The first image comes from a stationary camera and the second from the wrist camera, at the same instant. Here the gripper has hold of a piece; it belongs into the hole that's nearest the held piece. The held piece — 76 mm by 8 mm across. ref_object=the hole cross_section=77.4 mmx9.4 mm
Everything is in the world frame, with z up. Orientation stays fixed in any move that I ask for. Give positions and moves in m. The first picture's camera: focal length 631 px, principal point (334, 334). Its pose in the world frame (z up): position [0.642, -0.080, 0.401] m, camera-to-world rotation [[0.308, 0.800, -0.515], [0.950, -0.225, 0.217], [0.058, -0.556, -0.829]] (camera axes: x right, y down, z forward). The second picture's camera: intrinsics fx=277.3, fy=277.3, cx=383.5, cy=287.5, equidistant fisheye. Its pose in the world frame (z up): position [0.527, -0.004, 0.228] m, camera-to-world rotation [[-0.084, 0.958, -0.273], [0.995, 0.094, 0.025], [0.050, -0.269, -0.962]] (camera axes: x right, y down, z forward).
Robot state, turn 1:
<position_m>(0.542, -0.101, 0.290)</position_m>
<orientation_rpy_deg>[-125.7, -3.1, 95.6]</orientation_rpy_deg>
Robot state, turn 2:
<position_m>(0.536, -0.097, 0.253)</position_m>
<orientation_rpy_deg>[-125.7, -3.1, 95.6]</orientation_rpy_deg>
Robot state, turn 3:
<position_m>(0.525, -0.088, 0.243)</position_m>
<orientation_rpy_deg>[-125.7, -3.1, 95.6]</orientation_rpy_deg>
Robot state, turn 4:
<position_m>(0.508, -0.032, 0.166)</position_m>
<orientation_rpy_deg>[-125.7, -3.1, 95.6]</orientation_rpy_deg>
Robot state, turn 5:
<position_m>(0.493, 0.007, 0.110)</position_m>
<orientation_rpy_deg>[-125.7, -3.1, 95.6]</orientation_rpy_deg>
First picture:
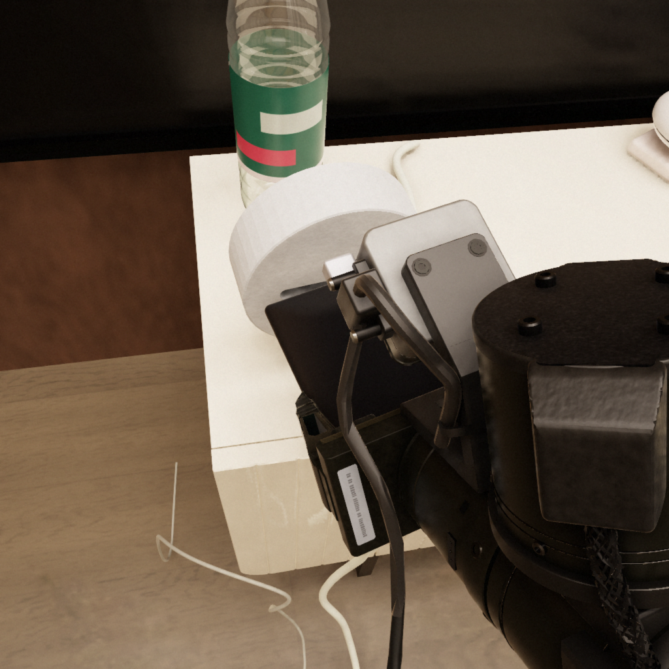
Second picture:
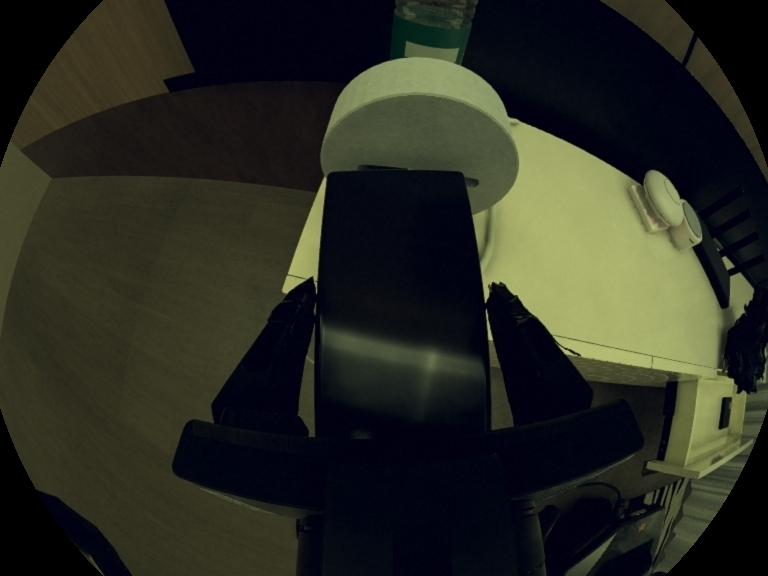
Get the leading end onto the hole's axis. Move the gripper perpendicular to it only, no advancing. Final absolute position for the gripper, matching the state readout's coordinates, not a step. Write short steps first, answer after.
Now at (0.493, 0.007, 0.110)
Move by (0.000, 0.015, -0.015)
x: 0.493 + 0.000 = 0.493
y: 0.007 + 0.015 = 0.022
z: 0.110 - 0.015 = 0.095
=> (0.493, 0.022, 0.095)

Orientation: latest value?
[-125.7, -3.1, 95.6]
